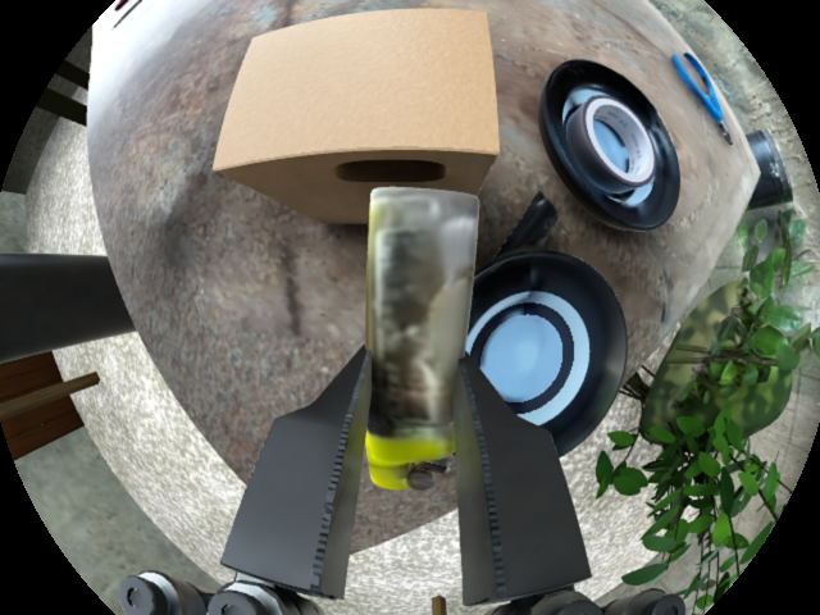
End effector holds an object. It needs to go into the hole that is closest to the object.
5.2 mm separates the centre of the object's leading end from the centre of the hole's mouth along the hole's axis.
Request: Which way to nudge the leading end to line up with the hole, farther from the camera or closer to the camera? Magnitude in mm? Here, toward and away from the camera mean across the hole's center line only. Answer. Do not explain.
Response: Farther, 2.6 mm
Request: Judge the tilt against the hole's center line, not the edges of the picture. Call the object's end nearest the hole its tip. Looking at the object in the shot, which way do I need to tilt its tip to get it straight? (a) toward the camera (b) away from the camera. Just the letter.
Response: b
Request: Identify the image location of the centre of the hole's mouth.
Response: [389, 171]
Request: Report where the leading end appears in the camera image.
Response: [423, 190]
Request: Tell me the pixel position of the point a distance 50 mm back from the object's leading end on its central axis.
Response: [413, 393]
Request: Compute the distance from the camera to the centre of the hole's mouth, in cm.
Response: 7.2 cm
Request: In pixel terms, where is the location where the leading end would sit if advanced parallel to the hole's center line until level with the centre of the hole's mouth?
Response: [424, 169]
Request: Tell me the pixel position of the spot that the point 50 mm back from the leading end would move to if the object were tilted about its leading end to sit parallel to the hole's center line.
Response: [413, 406]
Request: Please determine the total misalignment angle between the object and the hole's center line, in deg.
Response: 8°
